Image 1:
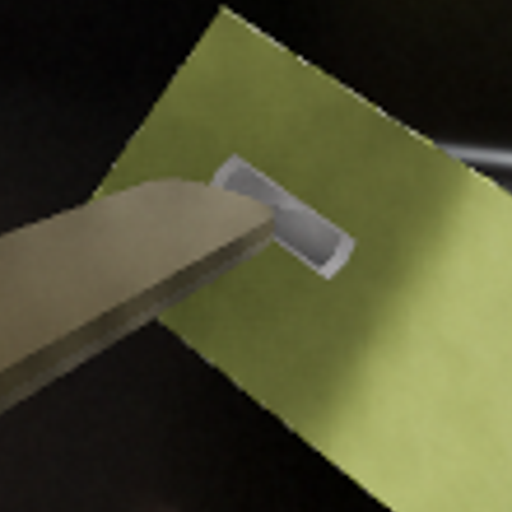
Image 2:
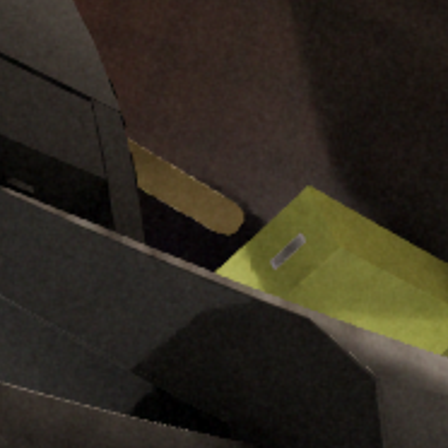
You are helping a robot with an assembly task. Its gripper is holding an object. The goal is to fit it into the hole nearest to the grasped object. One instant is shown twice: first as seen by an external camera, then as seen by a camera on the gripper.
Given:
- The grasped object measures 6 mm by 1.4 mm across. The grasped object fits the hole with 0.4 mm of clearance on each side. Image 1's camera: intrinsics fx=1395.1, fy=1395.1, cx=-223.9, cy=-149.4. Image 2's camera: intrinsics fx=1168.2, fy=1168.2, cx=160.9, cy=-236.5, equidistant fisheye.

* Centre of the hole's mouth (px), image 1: (279, 214)
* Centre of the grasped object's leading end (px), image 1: (226, 204)
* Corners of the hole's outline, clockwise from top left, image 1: (238, 161), (345, 238), (323, 270), (216, 192)
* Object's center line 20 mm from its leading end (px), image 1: (72, 277)
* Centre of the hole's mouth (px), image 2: (287, 251)
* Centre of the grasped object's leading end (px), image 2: (239, 225)
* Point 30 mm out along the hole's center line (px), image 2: (163, 184)
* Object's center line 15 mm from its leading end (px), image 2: (169, 184)
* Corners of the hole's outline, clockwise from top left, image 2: (272, 259), (299, 234), (303, 242), (276, 267)
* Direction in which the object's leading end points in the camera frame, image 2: [0.78, 0.59, 0.21]
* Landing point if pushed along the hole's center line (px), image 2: (288, 251)
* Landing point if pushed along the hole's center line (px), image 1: (278, 214)

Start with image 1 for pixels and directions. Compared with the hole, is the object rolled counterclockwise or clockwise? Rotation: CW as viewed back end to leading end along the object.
Counterclockwise

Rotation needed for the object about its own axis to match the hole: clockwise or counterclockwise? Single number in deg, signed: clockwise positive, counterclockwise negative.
20.4

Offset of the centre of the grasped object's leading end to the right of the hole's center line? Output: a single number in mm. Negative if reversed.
-0.1

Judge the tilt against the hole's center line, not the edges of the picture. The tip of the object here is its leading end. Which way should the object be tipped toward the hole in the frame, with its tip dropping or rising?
dropping
